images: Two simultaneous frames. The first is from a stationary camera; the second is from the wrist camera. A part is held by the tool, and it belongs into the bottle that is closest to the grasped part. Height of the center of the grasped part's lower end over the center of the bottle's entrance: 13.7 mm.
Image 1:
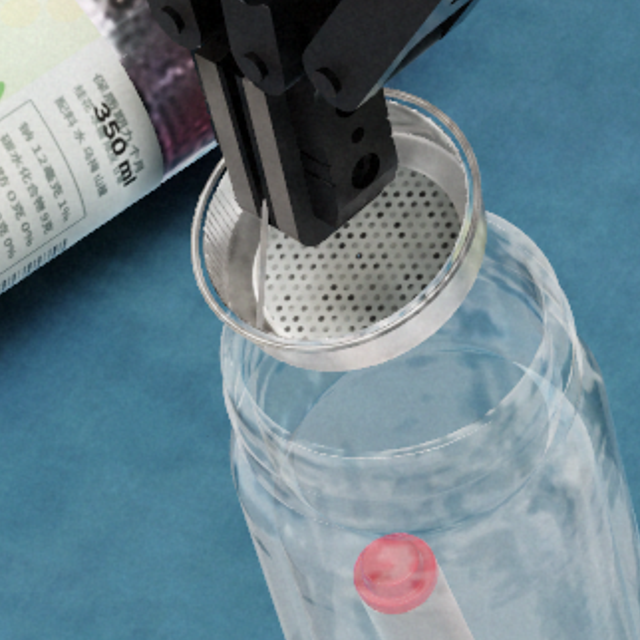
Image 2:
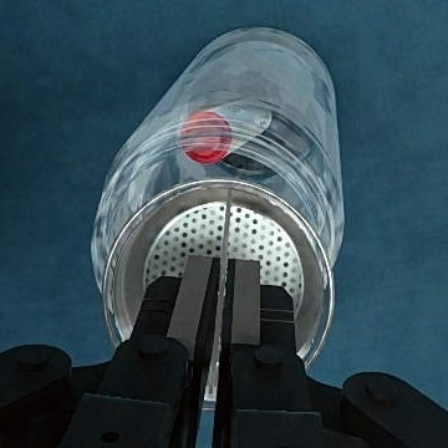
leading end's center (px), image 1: (360, 257)
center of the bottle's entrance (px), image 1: (389, 326)
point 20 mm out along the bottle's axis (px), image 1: (368, 249)
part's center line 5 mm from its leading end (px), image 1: (350, 242)
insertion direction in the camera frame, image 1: [0.17, 0.59, 0.79]
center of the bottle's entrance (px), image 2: (210, 255)
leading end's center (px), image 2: (223, 283)
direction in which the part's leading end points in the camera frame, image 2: [0.01, 0.03, 1.00]
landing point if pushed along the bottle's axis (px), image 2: (229, 261)
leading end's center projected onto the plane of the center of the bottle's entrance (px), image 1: (374, 309)
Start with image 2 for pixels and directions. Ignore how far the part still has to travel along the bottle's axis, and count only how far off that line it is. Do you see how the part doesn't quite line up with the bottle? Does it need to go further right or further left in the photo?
It needs to go further left.
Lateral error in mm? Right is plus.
4.9 mm
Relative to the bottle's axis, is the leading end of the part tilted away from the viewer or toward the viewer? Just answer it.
away
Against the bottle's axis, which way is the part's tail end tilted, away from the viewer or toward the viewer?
toward
